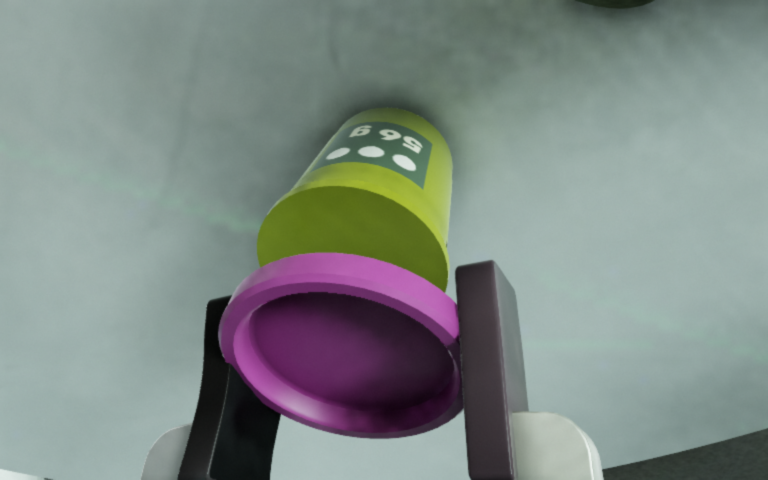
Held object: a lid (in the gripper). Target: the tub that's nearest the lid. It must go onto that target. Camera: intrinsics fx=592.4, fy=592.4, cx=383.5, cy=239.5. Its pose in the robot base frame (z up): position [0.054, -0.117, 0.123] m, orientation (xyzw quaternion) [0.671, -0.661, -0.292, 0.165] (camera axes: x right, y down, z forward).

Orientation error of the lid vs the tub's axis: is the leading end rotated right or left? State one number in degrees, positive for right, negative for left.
-2
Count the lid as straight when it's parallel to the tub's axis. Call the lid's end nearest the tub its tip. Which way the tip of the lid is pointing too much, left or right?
It points too much to the left.
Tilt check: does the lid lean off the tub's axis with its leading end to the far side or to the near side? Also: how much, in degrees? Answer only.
4 degrees to the near side
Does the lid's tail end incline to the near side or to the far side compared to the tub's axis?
far side
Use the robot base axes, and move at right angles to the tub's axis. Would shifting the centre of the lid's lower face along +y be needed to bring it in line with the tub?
yes
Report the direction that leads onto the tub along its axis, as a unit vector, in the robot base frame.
[0.00, 0.00, -1.00]
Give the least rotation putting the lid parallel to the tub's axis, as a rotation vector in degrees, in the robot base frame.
[-1, 4, 0]
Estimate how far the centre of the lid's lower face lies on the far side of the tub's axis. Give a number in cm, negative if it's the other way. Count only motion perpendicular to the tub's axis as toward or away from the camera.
-0.60
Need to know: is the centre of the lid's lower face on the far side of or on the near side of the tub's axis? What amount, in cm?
0.60 cm to the near side
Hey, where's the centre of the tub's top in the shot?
[350, 268]
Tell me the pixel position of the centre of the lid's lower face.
[352, 344]
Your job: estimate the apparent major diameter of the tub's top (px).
197
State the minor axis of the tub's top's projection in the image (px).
144
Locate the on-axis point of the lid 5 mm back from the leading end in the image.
[347, 364]
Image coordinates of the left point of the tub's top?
[256, 239]
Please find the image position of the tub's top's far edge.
[331, 331]
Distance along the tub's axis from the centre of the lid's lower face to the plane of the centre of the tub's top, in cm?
2.73 cm
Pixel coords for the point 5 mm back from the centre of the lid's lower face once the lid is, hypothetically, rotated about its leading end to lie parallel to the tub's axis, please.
[346, 363]
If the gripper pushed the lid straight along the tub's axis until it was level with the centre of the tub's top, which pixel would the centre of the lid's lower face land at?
[377, 257]
